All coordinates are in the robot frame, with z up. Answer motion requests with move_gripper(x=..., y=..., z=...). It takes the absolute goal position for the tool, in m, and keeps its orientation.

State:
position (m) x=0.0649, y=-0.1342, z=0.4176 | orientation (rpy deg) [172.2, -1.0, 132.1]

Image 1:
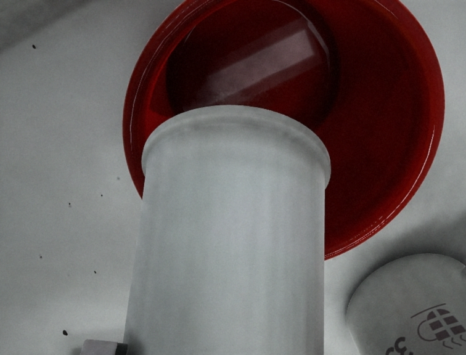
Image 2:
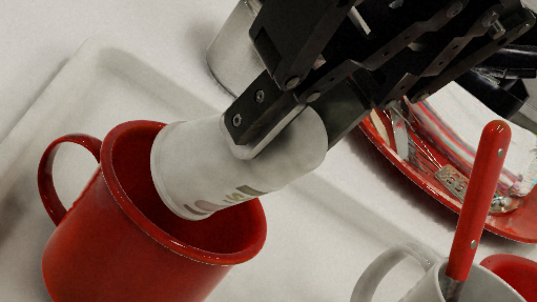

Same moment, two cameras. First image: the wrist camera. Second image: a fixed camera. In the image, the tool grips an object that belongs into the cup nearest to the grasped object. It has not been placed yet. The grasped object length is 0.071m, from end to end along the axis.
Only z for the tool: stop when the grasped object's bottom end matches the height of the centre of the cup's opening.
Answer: move_gripper(x=0.0649, y=-0.1342, z=0.4023)
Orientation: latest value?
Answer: [172.2, -1.0, 132.1]
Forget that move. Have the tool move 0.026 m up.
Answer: move_gripper(x=0.0649, y=-0.1342, z=0.4436)
